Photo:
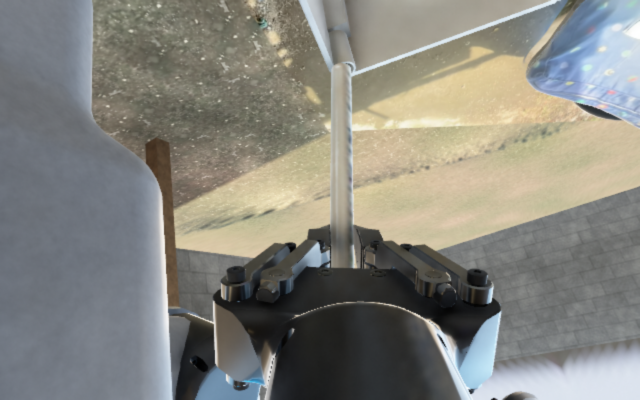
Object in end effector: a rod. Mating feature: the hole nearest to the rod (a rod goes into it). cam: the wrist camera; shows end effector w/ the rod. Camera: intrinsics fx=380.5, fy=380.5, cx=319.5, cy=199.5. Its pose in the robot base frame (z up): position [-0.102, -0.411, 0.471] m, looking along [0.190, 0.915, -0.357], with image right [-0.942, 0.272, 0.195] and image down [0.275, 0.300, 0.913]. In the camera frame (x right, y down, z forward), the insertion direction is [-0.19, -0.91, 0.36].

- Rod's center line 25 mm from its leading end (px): [341, 98]
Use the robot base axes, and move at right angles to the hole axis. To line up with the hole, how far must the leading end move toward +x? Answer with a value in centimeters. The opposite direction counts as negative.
-0.13
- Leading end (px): [341, 69]
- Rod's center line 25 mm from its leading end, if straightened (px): [348, 97]
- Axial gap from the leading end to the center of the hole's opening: 0.34 cm
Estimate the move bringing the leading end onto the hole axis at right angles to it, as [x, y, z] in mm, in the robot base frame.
[-1.3, 6.2, 0.0]
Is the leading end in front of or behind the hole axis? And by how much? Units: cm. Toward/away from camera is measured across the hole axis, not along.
0.62 cm in front
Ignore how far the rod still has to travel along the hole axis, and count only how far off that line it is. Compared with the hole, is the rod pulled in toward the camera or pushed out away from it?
Pulled in
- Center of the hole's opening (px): [343, 70]
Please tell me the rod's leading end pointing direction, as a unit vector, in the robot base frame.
[-0.20, 0.05, -0.98]
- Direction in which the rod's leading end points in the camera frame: [0.02, -0.93, 0.36]
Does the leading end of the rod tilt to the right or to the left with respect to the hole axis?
Right
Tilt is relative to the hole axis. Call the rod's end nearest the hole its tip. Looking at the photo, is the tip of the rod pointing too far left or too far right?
It's pointing too far right.
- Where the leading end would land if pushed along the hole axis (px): [340, 65]
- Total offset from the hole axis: 0.64 cm
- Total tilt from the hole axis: 12°
